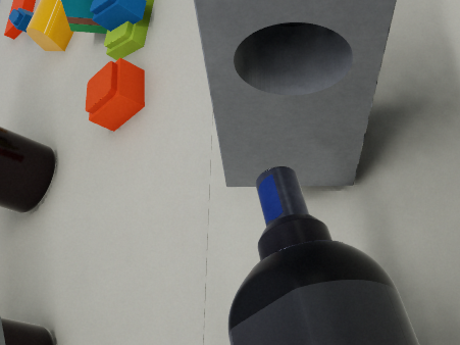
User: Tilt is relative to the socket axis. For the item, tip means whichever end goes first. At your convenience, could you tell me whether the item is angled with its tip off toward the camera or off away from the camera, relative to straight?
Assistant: Away
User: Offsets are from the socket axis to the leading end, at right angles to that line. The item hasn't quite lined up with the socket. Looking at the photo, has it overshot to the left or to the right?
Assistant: It has overshot to the left.
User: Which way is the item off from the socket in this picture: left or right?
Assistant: left
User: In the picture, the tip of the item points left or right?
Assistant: left
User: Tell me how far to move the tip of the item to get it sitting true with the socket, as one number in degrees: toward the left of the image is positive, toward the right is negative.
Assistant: -12.6°
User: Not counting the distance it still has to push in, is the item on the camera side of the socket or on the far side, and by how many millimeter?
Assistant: On the far side, 0.8 mm.
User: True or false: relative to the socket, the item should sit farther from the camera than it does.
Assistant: False
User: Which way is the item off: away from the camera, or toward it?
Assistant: away
